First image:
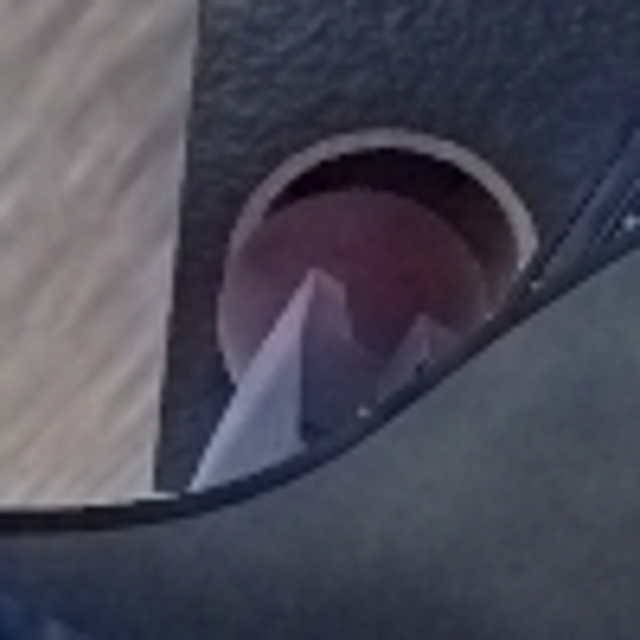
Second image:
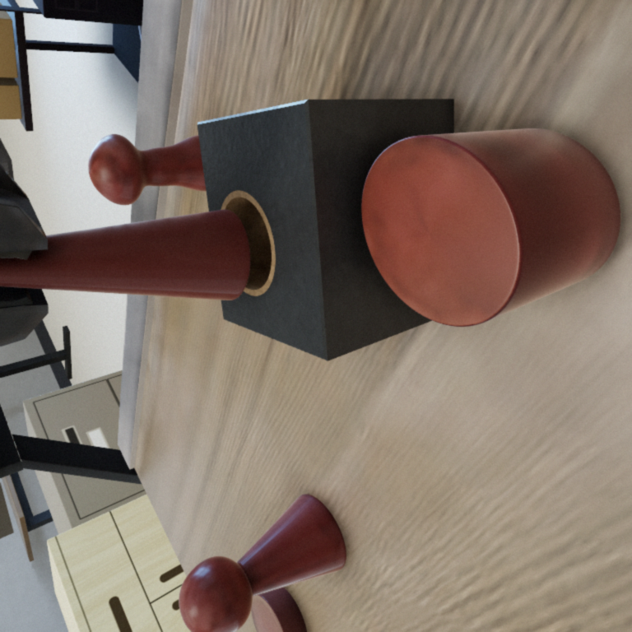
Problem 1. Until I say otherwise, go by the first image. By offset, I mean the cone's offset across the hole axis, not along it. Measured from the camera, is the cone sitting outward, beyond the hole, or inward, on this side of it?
Outward

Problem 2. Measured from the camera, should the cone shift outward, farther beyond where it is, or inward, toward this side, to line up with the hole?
Inward

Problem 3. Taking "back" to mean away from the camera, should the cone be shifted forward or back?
forward

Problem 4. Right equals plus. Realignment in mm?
3.0 mm

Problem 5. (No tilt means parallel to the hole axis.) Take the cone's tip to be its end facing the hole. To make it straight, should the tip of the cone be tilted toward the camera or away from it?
The tip should be tilted 8° toward the camera.

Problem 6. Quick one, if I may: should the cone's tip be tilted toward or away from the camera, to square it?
Toward

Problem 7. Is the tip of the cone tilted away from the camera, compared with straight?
Yes
